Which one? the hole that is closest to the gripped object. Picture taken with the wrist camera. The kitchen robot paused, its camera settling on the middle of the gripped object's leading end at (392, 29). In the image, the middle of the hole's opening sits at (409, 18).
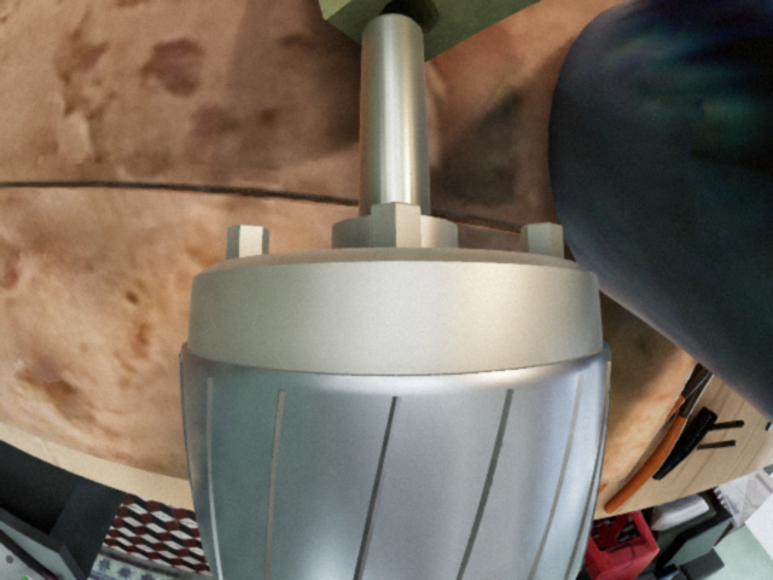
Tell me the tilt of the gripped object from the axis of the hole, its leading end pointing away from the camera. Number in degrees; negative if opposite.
-4
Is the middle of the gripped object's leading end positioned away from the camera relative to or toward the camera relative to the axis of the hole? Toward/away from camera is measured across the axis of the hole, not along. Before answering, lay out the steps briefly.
Leading end at (392, 29), hole at (409, 18)
Gap along the axis ≈ 2.6 mm
Pushed straight in, it lands at (387, 18)
Its miss has a component of 7.9 px toward the camera
Scale that way ≈ 5.09 px/mm
Offset = 7.9 / 5.09 = 1.6 mm
=> Toward
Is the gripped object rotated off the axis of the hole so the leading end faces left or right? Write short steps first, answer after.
Leading end at (392, 29)
50 mm back along its center line: (395, 426)
If it were straight, that would be at (525, 423)
The difference has a component of 133.7 px left
At about 9.49 px/mm, that's 133.7 / 9.49 = 14.1 mm
Its tail end leans asin(14.1 / 50) = 16° that way, so its leading end points right
=> Right
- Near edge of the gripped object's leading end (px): (382, 11)
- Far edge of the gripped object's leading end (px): (401, 46)
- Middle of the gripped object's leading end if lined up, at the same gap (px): (414, 29)
